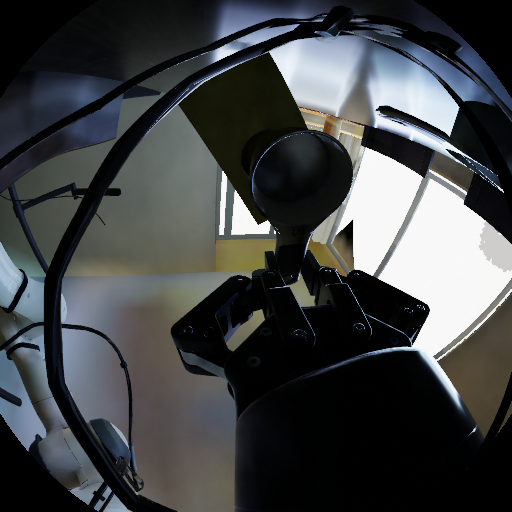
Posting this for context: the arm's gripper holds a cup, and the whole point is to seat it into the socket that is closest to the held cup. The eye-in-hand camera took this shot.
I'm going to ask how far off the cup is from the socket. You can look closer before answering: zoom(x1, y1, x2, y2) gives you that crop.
zoom(170, 90, 330, 250)
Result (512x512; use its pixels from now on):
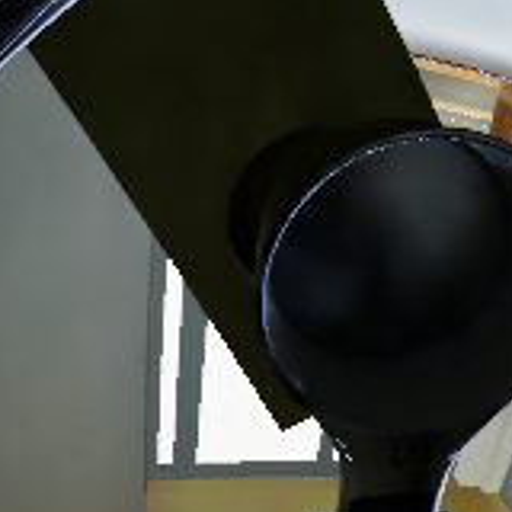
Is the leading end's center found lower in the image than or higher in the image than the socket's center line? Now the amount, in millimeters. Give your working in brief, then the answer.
Leading end at (389, 244), socket at (329, 222)
Gap along the axis ≈ 66.3 mm
Pushed straight in, it lands at (329, 185)
Its miss has a component of 37.2 px up in the image
Scale that way ≈ 3.08 px/mm
Offset = 37.2 / 3.08 = 12.1 mm
Final answer: Higher, 12.1 mm
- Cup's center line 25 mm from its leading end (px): (427, 294)
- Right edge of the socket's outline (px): (426, 224)
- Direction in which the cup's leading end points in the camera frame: [-0.13, -0.72, 0.69]
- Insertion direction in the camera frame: [-0.12, -0.65, 0.75]
